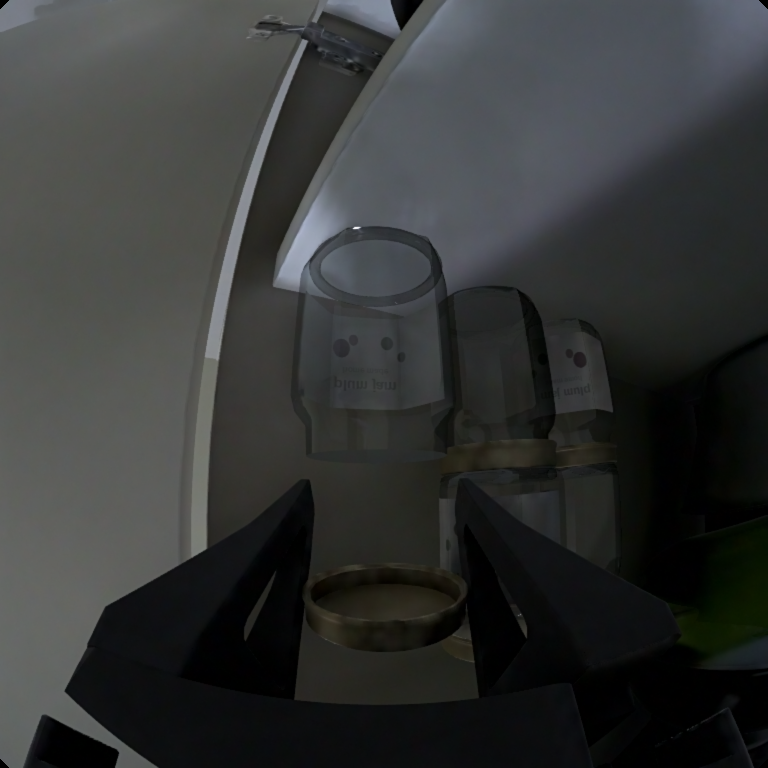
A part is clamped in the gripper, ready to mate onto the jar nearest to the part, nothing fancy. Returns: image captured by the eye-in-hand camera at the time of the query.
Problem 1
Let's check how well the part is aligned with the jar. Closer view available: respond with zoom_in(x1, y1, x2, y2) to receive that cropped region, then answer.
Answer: zoom_in(270, 390, 520, 640)
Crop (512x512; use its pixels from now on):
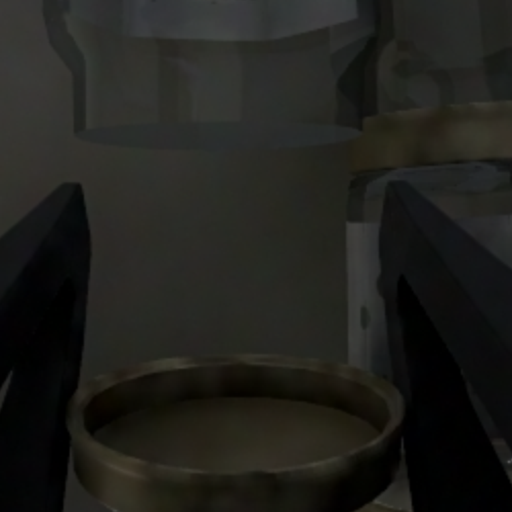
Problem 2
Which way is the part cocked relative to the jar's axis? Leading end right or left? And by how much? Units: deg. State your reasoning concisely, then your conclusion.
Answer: Leading end at (236, 401)
10 mm back along its center line: (236, 462)
If it were straight, that would be at (236, 465)
The difference has a component of 0.1 px right
At about 7.01 px/mm, that's 0.1 / 7.01 = 0.0 mm
Its back end leans asin(0.0 / 10) = 0° that way
Answer: 0 degrees
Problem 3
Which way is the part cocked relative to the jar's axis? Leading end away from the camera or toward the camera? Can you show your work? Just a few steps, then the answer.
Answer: Leading end at (236, 401)
10 mm back along its center line: (236, 462)
If it were straight, that would be at (236, 465)
The difference has a component of 2.6 px away from the camera
At about 2.14 px/mm, that's 2.6 / 2.14 = 1.2 mm
Its back end leans asin(1.2 / 10) = 7° that way, so its leading end points toward the camera
Answer: Toward
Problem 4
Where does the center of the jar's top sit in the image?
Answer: (218, 139)
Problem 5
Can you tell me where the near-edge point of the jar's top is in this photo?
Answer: (216, 122)
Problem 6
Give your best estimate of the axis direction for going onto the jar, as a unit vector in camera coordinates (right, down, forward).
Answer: [-0.01, -0.96, 0.29]
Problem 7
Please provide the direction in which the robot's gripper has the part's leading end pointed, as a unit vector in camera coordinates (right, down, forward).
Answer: [-0.01, -0.98, 0.18]
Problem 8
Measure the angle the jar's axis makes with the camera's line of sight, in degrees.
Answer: 84 degrees
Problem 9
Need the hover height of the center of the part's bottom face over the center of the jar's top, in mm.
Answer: 38.2 mm
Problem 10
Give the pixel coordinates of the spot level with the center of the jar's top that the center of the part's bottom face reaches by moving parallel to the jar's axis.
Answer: (233, 139)
